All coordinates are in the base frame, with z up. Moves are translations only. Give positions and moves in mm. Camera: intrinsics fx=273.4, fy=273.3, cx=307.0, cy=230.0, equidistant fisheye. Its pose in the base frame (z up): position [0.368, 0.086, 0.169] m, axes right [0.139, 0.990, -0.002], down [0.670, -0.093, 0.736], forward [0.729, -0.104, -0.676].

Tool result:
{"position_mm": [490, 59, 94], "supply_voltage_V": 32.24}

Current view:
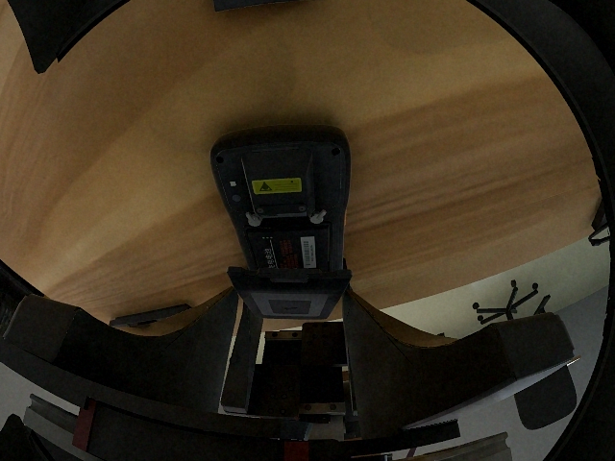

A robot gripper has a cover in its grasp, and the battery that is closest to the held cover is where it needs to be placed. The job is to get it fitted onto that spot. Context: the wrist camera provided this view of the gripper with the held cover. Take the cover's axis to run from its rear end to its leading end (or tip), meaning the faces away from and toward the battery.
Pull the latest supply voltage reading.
32.24 V
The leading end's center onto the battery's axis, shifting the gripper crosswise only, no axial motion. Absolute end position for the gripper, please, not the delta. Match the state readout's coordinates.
[500, 58, 94]
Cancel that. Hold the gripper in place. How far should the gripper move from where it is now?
[0, 0, 0]
